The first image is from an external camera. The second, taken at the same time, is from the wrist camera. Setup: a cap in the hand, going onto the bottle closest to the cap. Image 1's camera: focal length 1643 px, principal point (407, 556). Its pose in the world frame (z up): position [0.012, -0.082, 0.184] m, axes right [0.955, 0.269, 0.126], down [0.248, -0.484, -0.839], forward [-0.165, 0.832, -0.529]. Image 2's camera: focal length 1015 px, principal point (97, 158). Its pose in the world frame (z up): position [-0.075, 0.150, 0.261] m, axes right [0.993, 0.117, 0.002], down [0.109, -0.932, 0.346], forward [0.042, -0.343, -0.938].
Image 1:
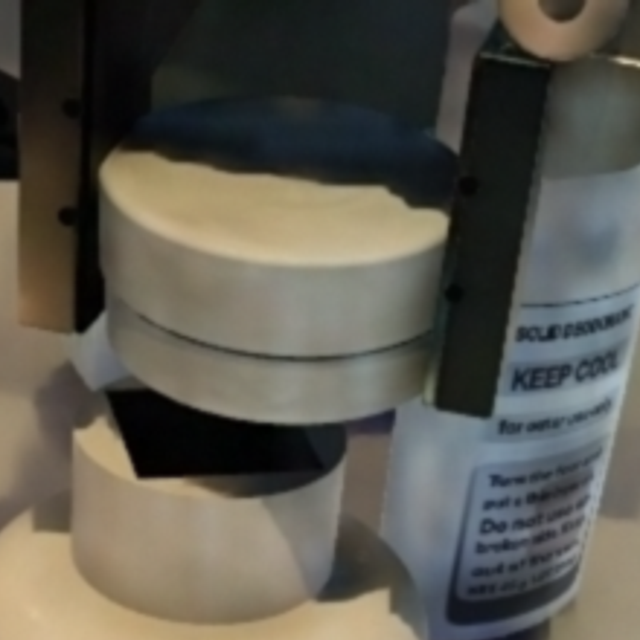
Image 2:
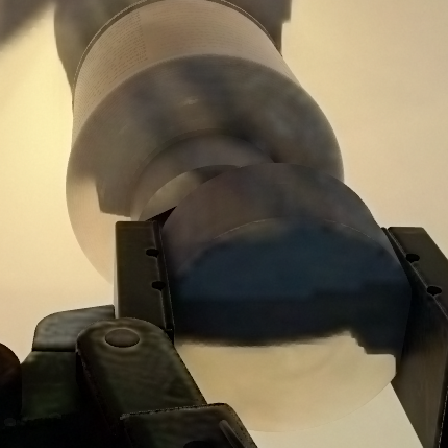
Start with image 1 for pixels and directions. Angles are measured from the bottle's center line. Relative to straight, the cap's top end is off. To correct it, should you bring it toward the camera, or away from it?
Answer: away

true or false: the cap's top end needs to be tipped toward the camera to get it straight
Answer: false

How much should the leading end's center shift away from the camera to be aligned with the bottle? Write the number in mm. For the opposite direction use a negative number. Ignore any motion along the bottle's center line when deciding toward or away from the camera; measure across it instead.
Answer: -1

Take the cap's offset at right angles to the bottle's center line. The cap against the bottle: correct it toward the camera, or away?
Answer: toward the camera

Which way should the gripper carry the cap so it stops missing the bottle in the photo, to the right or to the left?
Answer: It should carry it to the left.
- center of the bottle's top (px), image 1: (212, 428)
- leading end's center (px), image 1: (281, 328)
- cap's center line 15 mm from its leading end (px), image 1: (289, 204)
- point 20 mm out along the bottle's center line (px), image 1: (223, 266)
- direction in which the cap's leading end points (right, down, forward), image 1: [-0.10, 0.78, 0.61]
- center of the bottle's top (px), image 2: (219, 245)
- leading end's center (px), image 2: (267, 265)
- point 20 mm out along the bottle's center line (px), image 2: (233, 298)
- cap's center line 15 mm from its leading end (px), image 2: (280, 317)
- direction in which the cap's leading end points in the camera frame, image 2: [0.01, -0.44, 0.90]
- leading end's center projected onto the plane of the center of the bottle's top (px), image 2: (255, 233)
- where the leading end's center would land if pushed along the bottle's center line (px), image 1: (271, 429)
